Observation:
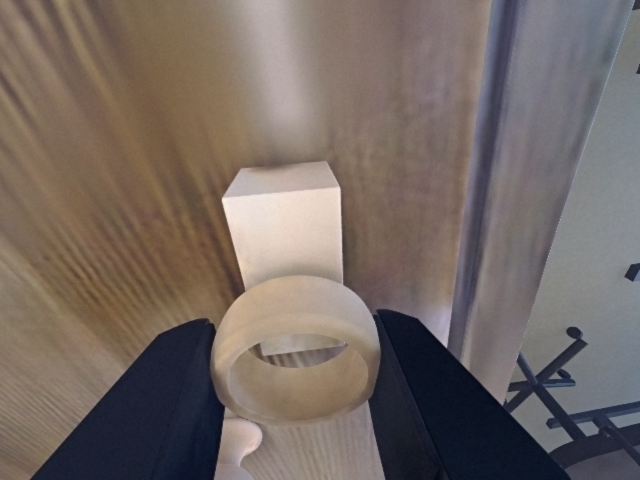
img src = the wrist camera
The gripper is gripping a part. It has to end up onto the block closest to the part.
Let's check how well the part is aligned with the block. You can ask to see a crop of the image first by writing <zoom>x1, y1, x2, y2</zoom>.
<zoom>110, 90, 440, 420</zoom>
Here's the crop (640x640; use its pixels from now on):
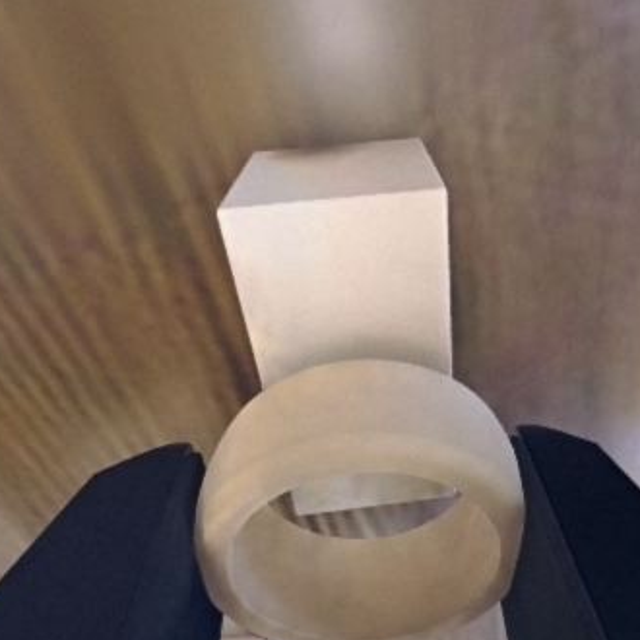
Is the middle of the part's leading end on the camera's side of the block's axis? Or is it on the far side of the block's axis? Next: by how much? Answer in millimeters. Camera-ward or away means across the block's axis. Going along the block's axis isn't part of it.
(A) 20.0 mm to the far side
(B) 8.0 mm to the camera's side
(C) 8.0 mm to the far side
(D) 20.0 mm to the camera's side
C
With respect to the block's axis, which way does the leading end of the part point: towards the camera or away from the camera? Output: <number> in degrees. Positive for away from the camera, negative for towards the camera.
0
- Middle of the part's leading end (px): (366, 467)
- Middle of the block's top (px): (359, 381)
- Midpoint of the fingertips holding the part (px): (365, 493)
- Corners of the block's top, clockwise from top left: (214, 208), (452, 188), (456, 498), (293, 517)
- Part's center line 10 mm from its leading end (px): (366, 528)
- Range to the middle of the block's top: 8.1 cm
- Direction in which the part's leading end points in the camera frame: [-0.08, -0.49, 0.87]
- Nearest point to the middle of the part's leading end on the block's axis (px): (360, 427)
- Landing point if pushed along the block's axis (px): (364, 420)
